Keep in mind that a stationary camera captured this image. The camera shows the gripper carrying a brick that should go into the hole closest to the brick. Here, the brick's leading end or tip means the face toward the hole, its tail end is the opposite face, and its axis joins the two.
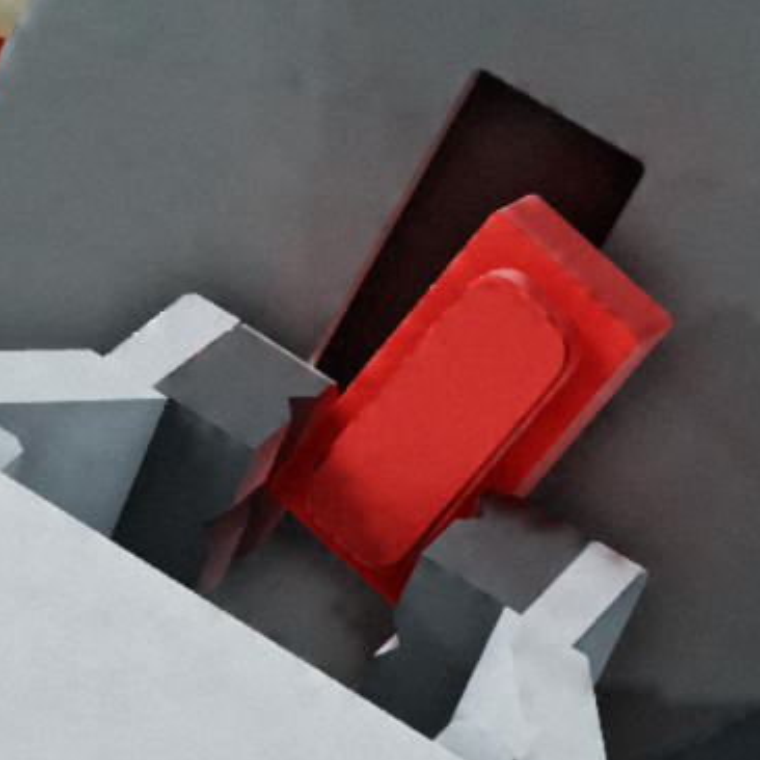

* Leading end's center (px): [487, 393]
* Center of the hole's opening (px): [467, 280]
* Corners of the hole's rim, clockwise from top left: [475, 64], [648, 165], [460, 492], [290, 393]
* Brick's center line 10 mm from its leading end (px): [450, 415]
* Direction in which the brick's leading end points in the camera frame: [0.26, -0.18, 0.95]
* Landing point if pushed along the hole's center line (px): [496, 384]
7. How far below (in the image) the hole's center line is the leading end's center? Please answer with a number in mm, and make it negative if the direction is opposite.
9
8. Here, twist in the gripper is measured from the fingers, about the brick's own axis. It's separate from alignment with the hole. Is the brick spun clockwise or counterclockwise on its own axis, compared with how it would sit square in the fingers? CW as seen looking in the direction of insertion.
Clockwise
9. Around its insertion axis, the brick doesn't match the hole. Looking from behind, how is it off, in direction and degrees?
Clockwise by 11°
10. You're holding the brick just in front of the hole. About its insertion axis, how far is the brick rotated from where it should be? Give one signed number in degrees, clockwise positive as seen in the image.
+11°
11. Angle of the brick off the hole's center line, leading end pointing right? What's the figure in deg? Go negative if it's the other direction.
10
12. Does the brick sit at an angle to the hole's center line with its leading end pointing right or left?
Right
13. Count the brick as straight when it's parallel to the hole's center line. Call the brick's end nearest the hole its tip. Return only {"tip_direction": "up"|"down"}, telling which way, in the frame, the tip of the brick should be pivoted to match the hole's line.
{"tip_direction": "down"}
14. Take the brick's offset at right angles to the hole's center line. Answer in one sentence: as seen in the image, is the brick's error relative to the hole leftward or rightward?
Its error is rightward.
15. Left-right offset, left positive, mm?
-2 mm
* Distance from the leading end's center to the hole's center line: 9 mm
